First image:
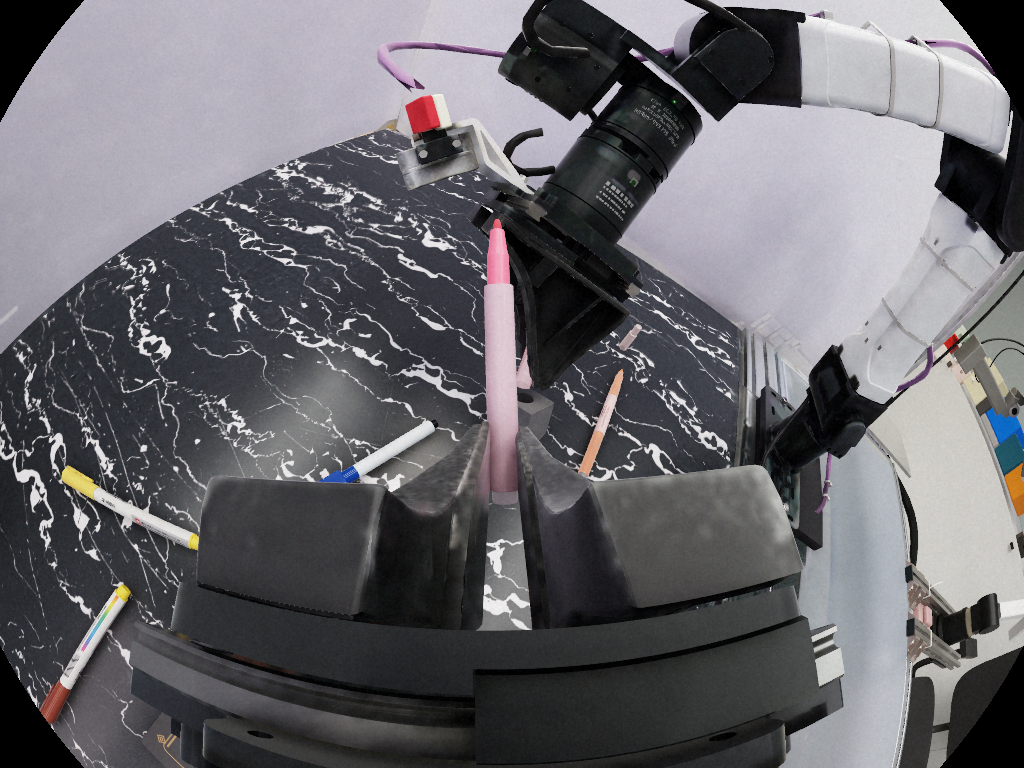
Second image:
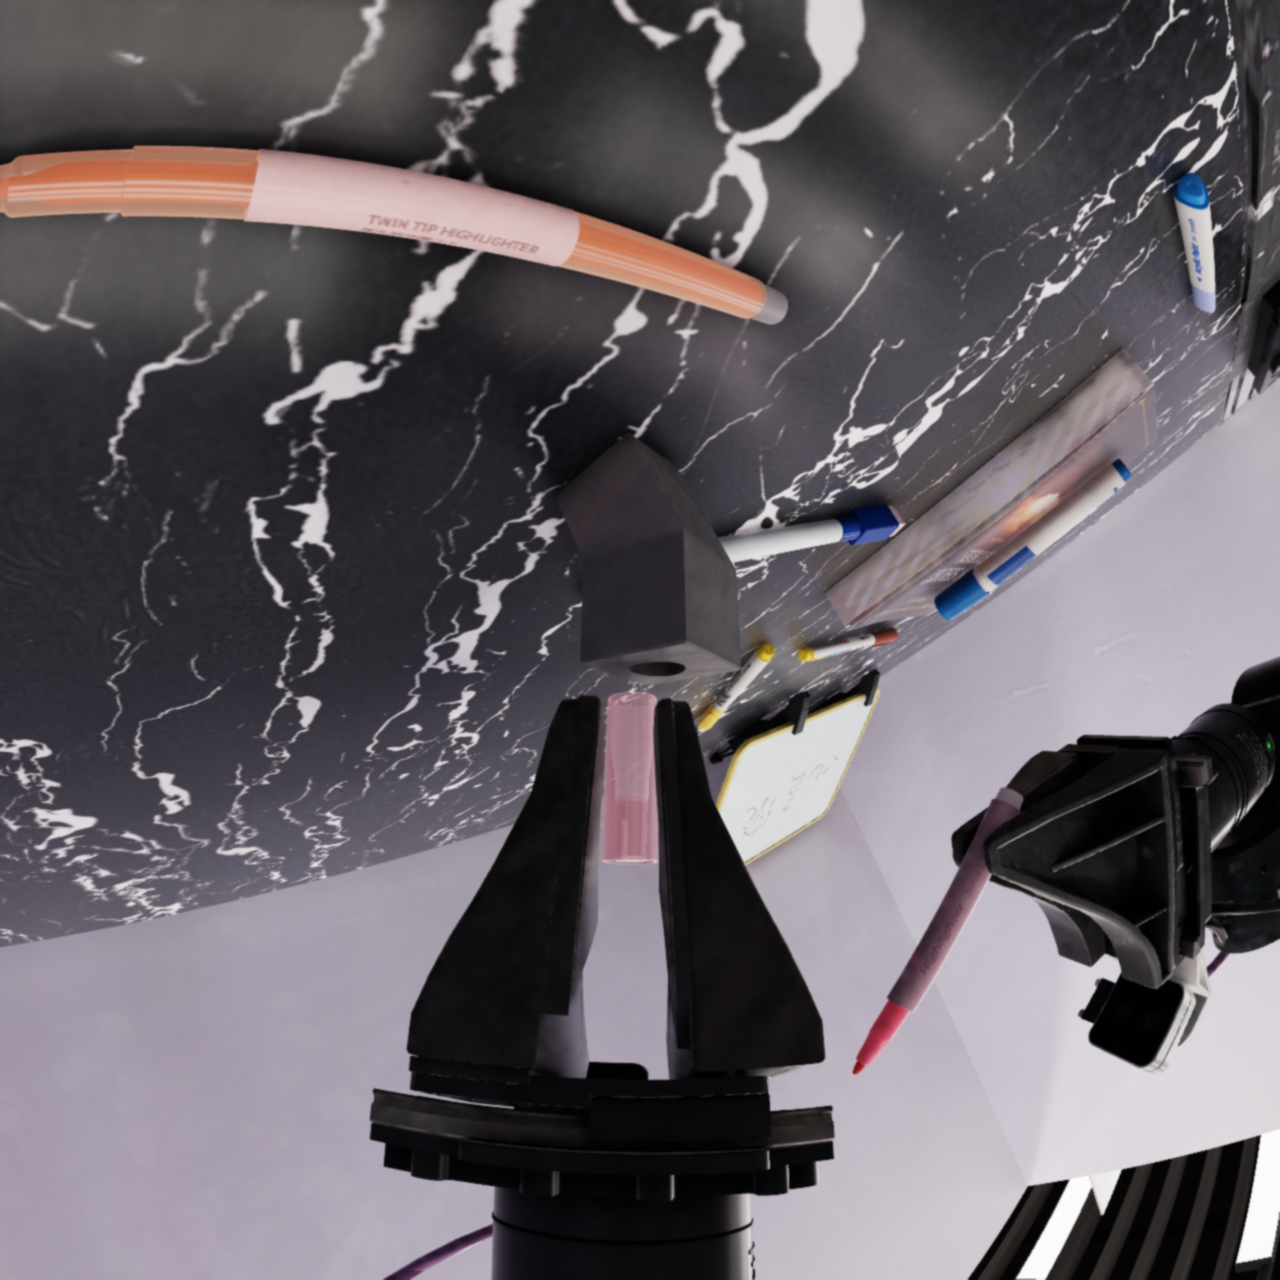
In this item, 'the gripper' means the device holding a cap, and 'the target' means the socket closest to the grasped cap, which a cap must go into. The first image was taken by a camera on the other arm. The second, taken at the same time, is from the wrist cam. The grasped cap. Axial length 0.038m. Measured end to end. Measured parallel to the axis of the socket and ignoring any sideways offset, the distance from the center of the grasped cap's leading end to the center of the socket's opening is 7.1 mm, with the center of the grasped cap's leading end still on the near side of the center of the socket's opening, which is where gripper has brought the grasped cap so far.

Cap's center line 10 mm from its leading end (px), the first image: (526, 372)
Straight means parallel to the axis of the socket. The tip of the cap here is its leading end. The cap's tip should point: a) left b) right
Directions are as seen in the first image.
b
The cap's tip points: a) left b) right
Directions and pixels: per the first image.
a
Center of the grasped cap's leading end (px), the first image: (521, 384)
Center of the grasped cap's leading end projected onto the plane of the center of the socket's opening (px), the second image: (633, 670)
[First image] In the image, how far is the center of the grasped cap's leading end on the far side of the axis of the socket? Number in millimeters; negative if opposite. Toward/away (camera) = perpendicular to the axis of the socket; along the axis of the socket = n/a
4.8
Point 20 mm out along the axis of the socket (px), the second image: (658, 752)
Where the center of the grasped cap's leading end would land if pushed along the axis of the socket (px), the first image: (519, 393)
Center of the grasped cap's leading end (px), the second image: (633, 699)
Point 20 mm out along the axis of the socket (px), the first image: (530, 373)
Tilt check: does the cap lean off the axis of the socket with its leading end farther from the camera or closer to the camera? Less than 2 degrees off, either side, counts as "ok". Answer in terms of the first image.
Closer
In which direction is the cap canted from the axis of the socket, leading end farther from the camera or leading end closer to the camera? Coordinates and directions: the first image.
Closer
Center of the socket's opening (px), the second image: (657, 669)
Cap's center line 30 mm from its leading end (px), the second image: (631, 825)
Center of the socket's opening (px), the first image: (524, 397)
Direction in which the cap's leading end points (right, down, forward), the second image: [0.01, -0.91, 0.42]
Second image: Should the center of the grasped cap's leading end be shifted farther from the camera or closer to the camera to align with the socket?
Closer
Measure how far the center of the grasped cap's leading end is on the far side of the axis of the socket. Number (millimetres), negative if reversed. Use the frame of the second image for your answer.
1.5
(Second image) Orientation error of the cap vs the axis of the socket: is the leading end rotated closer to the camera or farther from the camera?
Farther
